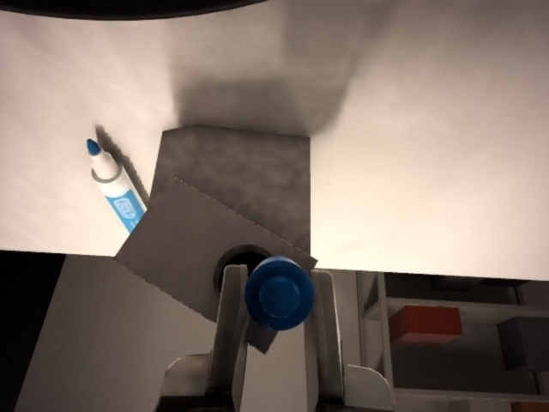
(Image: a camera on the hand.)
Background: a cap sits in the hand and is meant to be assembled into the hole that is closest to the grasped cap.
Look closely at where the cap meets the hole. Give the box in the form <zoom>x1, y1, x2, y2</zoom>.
<zoom>160, 172, 400, 412</zoom>
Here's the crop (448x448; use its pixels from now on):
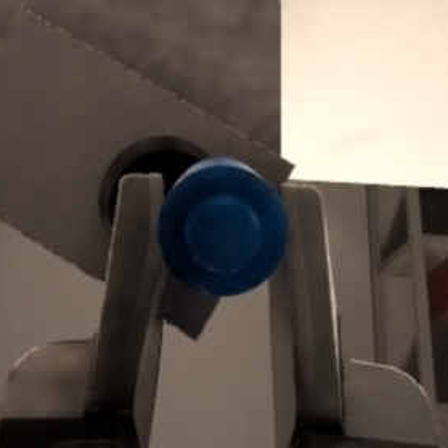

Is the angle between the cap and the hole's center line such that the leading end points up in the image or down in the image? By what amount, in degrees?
Up, 14°

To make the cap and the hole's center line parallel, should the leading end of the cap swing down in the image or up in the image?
Down

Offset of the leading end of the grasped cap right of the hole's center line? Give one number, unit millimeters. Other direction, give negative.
10.2

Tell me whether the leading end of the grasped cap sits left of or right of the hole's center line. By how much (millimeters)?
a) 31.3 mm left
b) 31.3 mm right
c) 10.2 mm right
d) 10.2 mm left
c

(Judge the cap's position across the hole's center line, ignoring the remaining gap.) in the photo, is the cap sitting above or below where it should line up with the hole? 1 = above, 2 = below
2

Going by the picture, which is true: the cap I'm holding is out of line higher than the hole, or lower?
lower

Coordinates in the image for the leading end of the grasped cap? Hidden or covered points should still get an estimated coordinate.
(219, 204)

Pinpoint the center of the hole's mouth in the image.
(162, 199)

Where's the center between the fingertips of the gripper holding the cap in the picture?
(221, 213)

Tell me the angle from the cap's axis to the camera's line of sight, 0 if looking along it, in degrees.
9°

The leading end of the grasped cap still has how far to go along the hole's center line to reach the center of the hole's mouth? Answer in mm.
Unclear when looking along the axis: roughly 0 to 11 mm. A look from the side would help.

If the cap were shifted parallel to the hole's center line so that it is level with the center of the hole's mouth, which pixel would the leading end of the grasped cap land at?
(218, 208)

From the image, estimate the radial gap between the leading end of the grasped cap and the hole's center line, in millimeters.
10.3 mm
